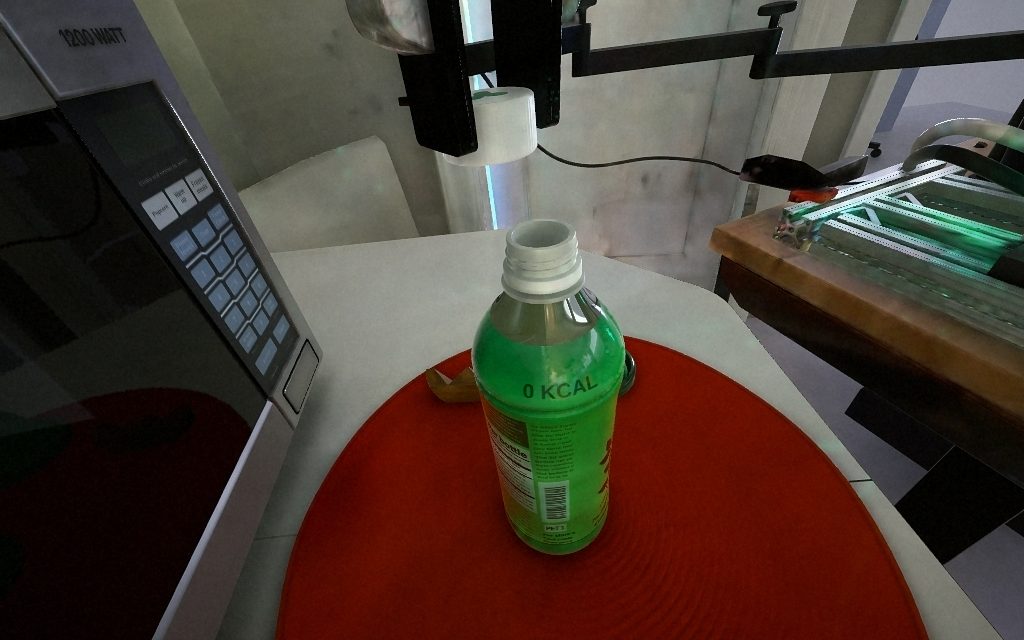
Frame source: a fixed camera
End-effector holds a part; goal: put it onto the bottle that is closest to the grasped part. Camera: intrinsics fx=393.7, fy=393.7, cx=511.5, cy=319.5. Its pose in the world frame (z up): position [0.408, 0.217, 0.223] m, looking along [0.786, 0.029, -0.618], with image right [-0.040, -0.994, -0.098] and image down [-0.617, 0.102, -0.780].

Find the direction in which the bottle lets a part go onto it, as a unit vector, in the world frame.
[0.00, 0.00, -1.00]

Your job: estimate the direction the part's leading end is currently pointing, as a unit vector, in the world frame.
[0.00, 0.00, -1.00]

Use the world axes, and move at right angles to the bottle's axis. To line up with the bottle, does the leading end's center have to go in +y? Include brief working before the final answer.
Move right ≈ 14.3 mm, along [-0.02, -1.00, 0.00]
Move away from the camera ≈ -3.0 mm, along [1.00, -0.02, 0.00]
y: 14.3 × -1.0 + -3.0 × -0.02 = -14.2 mm
Final answer: No

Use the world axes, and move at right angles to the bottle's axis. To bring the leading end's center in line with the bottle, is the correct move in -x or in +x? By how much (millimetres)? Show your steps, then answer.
Move right ≈ 14.3 mm, along [-0.02, -1.00, 0.00]
Move away from the camera ≈ -3.0 mm, along [1.00, -0.02, 0.00]
x: 14.3 × -0.02 + -3.0 × 1.0 = -3.3 mm
Final answer: -x, 3.3 mm

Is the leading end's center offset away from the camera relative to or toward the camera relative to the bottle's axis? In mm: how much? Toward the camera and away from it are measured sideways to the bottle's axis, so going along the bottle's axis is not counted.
Away, 3.0 mm

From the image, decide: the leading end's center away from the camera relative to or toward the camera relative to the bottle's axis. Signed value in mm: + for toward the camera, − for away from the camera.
-3.0

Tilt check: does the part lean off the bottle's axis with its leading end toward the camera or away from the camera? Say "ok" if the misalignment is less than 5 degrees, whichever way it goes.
ok

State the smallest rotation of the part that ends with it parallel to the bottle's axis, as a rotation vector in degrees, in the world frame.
[0, 0, 0]
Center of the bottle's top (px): [540, 233]
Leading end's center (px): [490, 152]
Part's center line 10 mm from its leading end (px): [486, 118]
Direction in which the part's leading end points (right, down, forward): [0.10, 0.78, 0.61]
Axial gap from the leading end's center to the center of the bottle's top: 28.7 mm
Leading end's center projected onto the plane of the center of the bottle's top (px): [500, 233]
